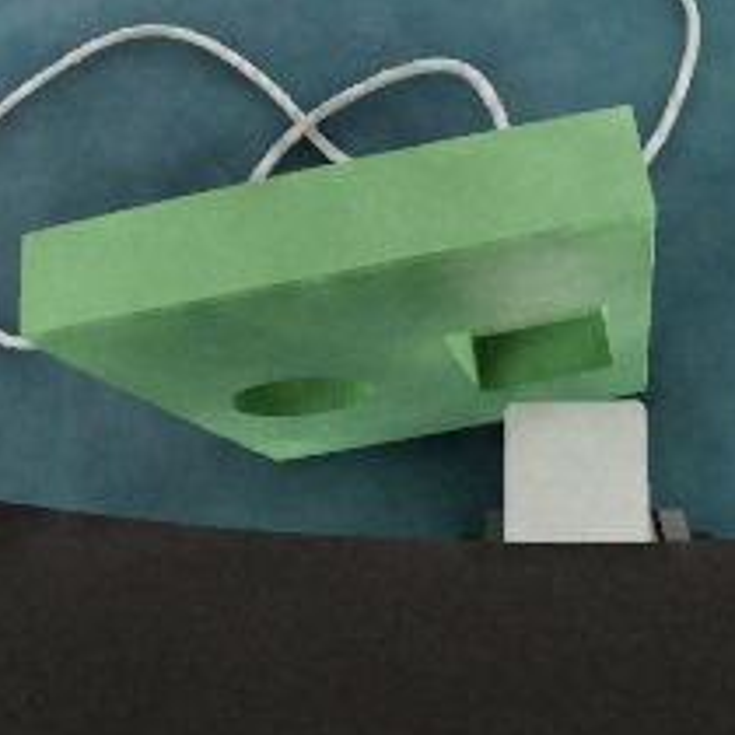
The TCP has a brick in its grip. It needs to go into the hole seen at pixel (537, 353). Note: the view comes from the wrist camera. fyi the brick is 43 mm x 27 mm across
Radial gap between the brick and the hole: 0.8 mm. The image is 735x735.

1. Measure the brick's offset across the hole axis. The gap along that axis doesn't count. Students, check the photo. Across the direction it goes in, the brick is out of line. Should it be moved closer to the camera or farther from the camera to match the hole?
Closer
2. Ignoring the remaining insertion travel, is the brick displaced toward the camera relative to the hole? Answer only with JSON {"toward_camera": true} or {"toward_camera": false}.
{"toward_camera": false}
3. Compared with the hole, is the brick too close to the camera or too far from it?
Too far
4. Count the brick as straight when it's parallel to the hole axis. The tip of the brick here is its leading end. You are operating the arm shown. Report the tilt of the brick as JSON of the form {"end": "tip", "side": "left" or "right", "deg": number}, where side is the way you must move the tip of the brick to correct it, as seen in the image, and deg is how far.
{"end": "tip", "side": "left", "deg": 11}
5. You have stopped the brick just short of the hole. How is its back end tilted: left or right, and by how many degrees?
Left, 11°
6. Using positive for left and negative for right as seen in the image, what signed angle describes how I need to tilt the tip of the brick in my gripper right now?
11°
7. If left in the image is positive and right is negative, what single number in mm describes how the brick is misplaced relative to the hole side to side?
-6 mm
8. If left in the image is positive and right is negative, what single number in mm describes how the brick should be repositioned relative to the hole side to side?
+6 mm
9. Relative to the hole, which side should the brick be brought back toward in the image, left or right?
Left
